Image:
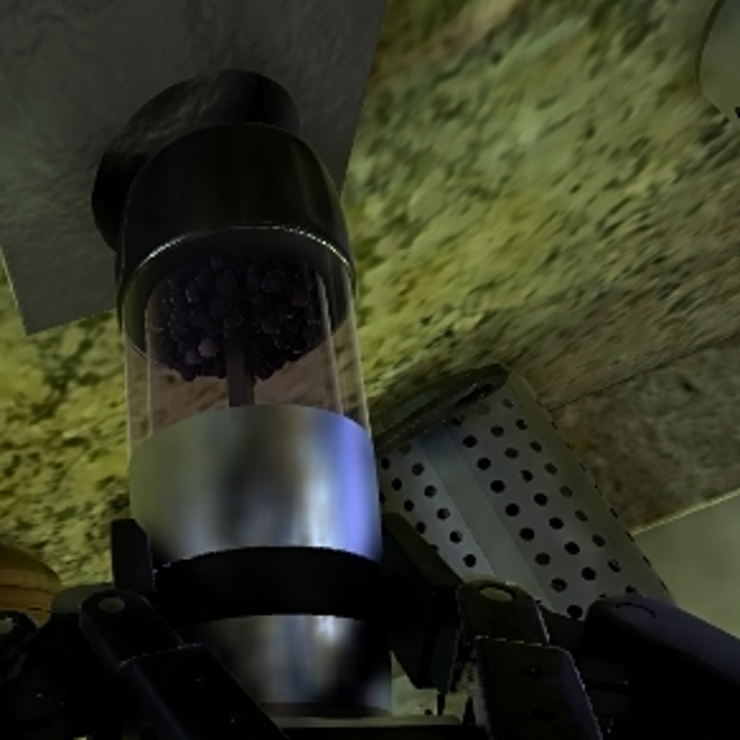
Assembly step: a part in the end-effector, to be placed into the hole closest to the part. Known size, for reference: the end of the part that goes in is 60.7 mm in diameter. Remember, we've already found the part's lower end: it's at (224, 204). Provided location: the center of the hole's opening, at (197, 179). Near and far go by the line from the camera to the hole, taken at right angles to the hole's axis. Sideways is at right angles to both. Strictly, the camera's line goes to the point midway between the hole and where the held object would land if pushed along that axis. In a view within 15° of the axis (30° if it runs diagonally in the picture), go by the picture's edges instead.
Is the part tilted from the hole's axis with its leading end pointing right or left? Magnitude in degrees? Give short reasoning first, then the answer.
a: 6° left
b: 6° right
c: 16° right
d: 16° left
Leading end at (224, 204)
50 mm back along its center line: (238, 358)
If it were straight, that would be at (298, 343)
The difference has a component of 60.1 px left
At about 4.23 px/mm, that's 60.1 / 4.23 = 14.2 mm
Its rear end leans asin(14.2 / 50) = 16° that way, so its leading end points right
=> c
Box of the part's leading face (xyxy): [126, 117, 327, 273]
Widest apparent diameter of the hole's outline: 236 px
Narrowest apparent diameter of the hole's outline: 163 px
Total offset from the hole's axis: 3.6 mm
